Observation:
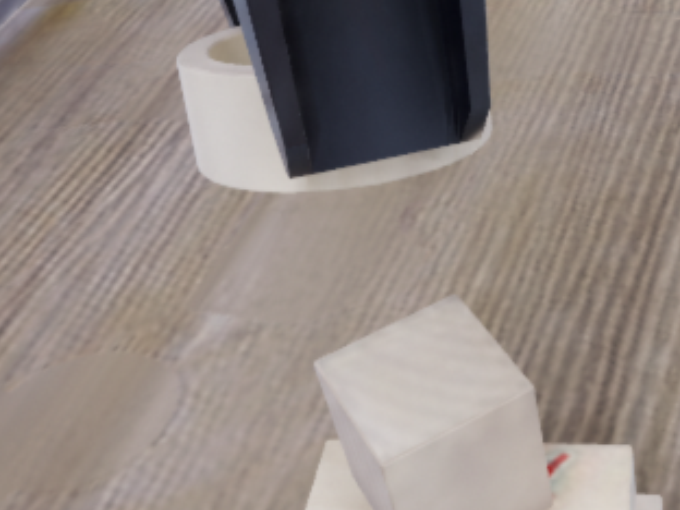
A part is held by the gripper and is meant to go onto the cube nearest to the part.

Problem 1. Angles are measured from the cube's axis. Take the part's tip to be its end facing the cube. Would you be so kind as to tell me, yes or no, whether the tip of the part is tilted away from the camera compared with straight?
No
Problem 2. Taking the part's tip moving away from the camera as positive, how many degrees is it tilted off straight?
-17°
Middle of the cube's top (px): (420, 372)
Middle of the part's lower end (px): (345, 144)
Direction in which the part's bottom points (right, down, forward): [0.10, 0.89, 0.44]
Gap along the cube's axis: 46 mm
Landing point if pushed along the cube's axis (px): (406, 371)
